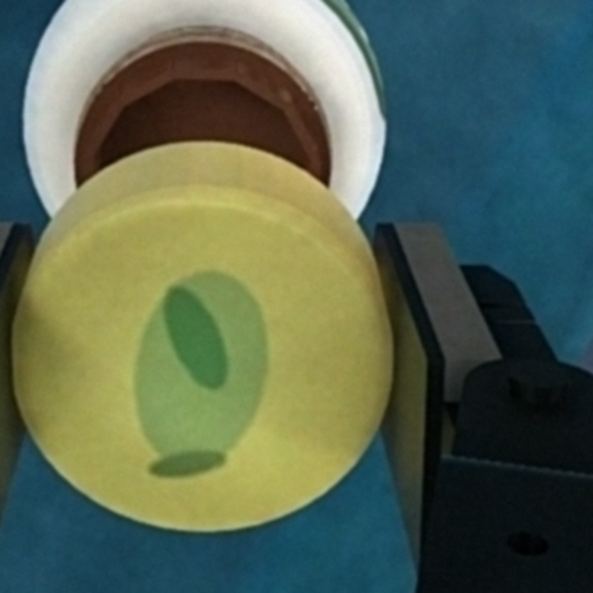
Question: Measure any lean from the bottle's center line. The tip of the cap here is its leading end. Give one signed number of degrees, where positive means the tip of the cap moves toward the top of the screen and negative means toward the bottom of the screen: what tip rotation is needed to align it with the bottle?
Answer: -10
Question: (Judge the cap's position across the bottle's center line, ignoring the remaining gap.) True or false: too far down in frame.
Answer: True
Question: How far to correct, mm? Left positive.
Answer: 1 mm
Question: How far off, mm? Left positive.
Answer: -1 mm
